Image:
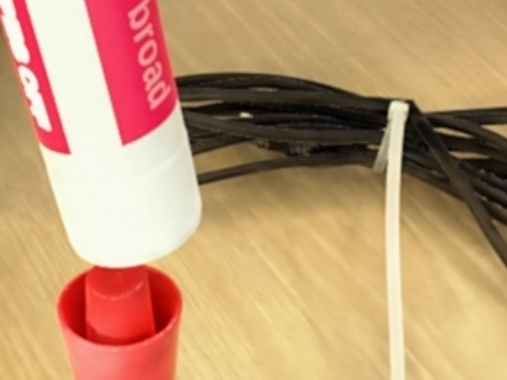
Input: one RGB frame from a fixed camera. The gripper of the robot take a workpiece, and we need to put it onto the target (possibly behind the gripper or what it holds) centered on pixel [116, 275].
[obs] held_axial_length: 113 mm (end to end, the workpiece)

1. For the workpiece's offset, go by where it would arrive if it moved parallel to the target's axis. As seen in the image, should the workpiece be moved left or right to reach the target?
Left

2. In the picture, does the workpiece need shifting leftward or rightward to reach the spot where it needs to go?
It needs shifting leftward.

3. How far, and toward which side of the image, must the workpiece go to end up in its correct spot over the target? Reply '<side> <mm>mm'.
left 3mm

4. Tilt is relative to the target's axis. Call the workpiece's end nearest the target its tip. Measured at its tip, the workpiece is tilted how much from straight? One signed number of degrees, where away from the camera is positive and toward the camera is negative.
-5°

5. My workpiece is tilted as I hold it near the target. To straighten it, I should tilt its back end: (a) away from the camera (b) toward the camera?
b

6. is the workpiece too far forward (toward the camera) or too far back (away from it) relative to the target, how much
too far forward, 1 mm

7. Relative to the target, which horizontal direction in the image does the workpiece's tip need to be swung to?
Left
